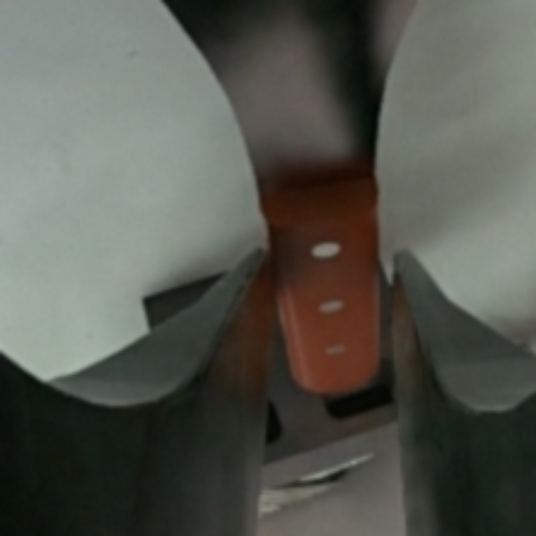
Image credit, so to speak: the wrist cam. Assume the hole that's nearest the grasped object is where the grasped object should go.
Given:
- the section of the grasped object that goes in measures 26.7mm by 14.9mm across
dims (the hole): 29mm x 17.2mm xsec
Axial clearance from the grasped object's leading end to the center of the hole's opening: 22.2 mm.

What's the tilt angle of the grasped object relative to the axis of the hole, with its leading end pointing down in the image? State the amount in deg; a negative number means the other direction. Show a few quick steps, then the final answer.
Leading end at (335, 370)
50 mm back along its center line: (329, 313)
If it were straight, that would be at (329, 315)
The difference has a component of 2.1 px up in the image
At about 3.62 px/mm, that's 2.1 / 3.62 = 0.6 mm
Its back end leans asin(0.6 / 50) = 1° that way, so its leading end points down in the image
Final answer: 1
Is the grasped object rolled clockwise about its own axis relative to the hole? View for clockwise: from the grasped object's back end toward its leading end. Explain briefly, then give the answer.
Across its leading end, its midline runs from (316, 373) to (353, 366)
Matched to the hole, that would run from (317, 375) to (352, 364)
So it's rolled about 9° clockwise
Final answer: Yes
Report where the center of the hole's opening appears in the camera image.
(362, 388)
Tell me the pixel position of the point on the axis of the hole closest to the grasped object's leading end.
(362, 371)
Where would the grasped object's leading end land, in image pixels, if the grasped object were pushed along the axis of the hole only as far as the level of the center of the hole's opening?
(337, 387)
